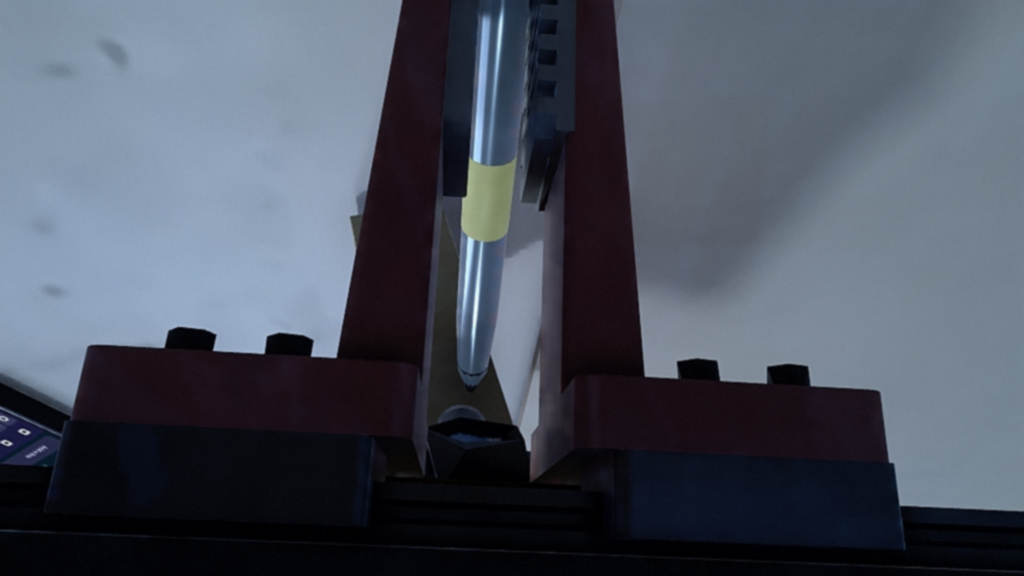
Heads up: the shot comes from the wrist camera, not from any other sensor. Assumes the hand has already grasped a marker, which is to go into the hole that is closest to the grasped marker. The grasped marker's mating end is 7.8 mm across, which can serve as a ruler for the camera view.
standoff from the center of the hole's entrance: 3 mm

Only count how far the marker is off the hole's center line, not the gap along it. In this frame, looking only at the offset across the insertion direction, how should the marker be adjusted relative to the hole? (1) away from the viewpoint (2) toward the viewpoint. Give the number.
2

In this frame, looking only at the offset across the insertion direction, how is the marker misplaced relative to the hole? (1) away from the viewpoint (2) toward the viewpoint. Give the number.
1
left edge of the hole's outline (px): (440, 425)
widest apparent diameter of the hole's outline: 41 px
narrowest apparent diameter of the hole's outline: 34 px
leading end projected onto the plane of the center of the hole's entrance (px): (470, 396)

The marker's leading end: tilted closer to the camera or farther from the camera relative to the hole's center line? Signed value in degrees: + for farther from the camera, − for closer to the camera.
1
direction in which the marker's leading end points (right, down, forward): [-0.09, 0.68, 0.72]
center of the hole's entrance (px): (461, 424)

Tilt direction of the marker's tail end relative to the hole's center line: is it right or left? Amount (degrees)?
3° right

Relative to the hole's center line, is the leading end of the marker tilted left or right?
left
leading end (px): (470, 388)
